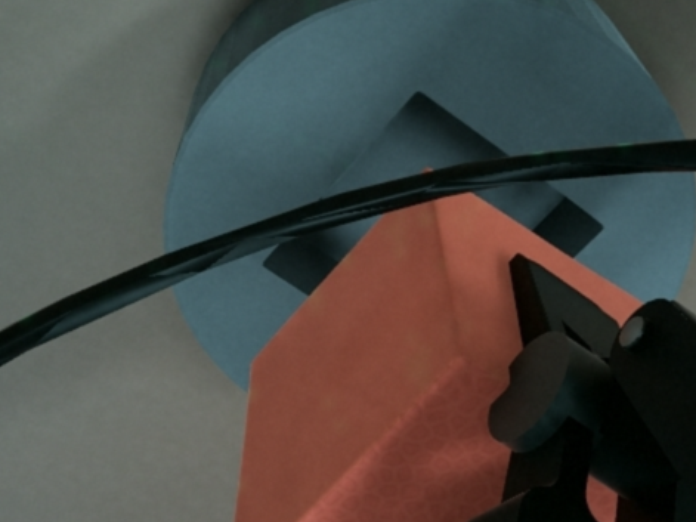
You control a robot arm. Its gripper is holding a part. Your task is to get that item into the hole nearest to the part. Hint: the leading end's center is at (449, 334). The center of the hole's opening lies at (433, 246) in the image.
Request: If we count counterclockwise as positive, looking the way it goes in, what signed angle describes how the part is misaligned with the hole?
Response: 2°
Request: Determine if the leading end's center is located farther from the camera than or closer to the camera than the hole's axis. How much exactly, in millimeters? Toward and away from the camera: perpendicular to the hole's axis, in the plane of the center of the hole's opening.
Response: 4.1 mm closer
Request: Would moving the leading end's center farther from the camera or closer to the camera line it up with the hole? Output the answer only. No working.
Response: Farther
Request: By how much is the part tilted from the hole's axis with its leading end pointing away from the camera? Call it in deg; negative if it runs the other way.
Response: -1
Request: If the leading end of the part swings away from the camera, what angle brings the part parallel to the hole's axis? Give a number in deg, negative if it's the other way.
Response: 1
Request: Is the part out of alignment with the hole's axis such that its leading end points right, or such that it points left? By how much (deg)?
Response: 0°
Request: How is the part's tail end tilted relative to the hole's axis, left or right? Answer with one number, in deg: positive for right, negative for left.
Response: 0
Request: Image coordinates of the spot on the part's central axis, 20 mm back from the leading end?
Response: (460, 397)
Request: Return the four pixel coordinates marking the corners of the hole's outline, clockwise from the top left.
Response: (419, 85), (606, 226), (444, 383), (260, 265)
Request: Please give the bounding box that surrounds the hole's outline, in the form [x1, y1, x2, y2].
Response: [260, 85, 606, 383]
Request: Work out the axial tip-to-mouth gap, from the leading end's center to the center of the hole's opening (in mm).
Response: 42.5
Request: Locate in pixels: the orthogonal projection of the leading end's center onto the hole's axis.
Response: (450, 350)
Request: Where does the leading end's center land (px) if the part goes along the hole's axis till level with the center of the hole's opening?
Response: (431, 231)
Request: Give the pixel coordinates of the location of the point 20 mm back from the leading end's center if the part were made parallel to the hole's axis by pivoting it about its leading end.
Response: (459, 395)
